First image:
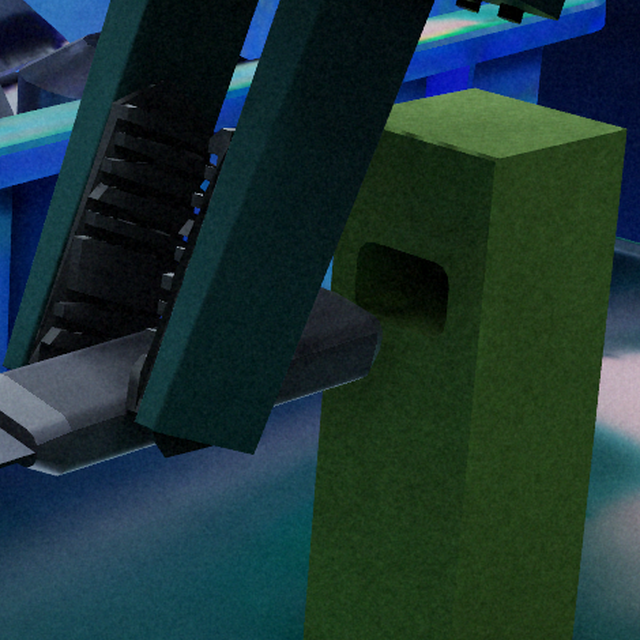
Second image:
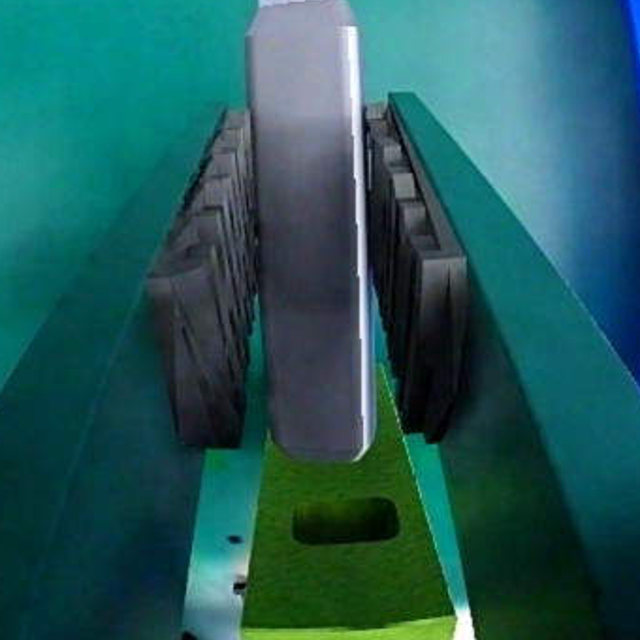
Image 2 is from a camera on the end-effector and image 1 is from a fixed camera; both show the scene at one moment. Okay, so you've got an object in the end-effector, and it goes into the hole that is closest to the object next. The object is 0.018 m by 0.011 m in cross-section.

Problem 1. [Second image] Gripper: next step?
Turn the object 11° counterclockwise, as seen from its back end. Shift the object 3 mm right and 2 mm towards the camera. Then push it straight in.
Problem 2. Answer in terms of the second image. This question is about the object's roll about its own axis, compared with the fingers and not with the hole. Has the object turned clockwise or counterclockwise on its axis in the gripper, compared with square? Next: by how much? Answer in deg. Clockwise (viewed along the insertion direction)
Clockwise, 10°
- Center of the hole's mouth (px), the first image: [401, 289]
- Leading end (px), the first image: [349, 325]
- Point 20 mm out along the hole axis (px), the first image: [321, 311]
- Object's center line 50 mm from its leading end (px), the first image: [131, 392]
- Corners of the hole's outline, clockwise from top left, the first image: [359, 237], [450, 267], [444, 342], [353, 311]
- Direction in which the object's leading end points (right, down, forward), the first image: [0.69, -0.17, 0.70]
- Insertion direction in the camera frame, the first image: [0.69, -0.16, 0.70]
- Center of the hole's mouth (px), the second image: [345, 520]
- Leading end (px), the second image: [324, 449]
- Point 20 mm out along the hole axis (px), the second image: [343, 439]
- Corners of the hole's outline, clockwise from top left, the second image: [293, 501], [393, 495], [402, 538], [291, 545]
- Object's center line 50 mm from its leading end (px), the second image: [310, 170]
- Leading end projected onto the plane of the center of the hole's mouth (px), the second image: [328, 514]
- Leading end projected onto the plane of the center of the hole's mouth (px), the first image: [414, 306]
